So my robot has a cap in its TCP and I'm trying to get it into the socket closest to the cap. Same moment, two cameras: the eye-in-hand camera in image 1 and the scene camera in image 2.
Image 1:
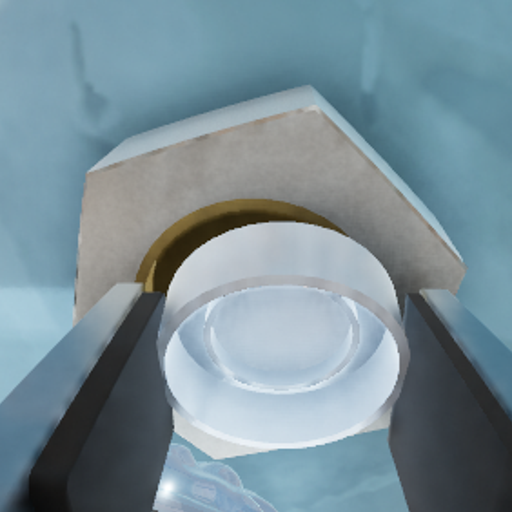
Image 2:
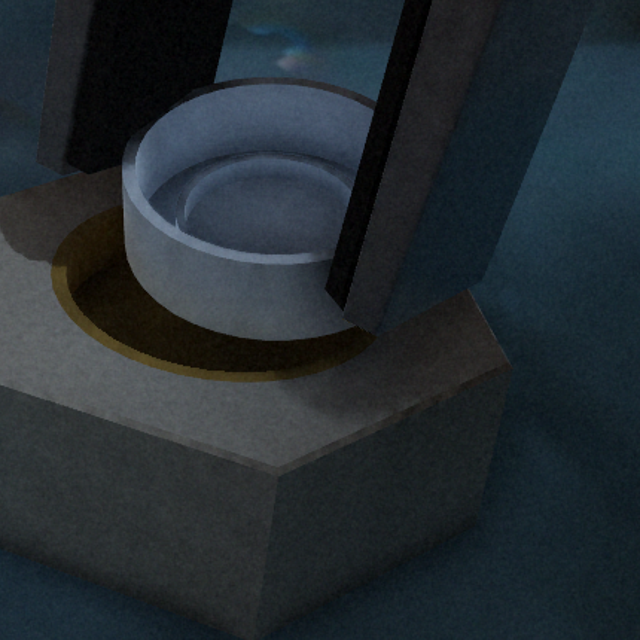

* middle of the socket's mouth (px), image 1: [255, 317]
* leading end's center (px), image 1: [281, 316]
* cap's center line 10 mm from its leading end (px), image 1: [281, 365]
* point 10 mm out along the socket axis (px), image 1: [251, 353]
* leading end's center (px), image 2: [270, 244]
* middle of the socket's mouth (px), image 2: [219, 279]
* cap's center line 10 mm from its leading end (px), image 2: [273, 178]
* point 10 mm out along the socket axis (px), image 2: [227, 207]
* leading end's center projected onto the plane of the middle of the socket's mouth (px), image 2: [265, 281]
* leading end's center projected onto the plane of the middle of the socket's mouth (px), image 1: [281, 298]
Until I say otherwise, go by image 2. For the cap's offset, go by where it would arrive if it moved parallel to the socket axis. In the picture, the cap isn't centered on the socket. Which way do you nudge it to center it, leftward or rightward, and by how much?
Leftward, 5.4 mm
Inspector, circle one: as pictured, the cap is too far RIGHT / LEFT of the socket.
Right
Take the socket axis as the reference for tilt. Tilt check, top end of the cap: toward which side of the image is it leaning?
Left
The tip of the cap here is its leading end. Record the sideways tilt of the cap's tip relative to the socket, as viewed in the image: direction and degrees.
Right, 4°
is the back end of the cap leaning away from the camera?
no
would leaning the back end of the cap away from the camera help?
yes
